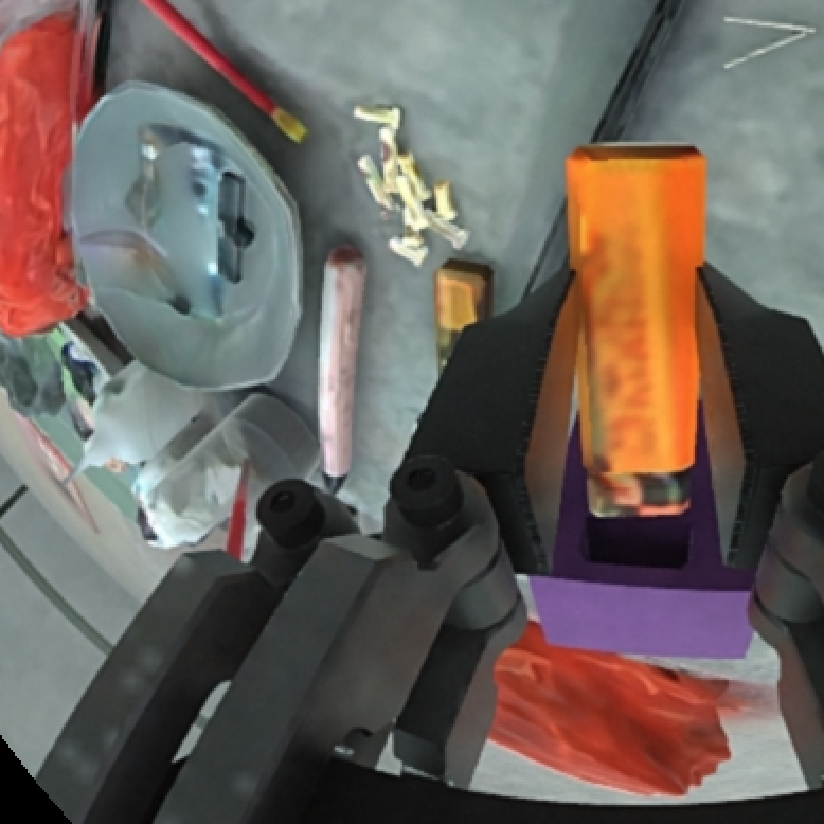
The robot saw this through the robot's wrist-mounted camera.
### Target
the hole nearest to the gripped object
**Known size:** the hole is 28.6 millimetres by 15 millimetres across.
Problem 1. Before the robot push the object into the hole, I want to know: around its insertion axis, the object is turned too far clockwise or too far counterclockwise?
Too far counterclockwise
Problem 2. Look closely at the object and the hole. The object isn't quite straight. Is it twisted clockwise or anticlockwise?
anticlockwise
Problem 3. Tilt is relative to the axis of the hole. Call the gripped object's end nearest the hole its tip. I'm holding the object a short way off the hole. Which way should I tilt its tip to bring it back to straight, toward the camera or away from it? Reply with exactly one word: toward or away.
away
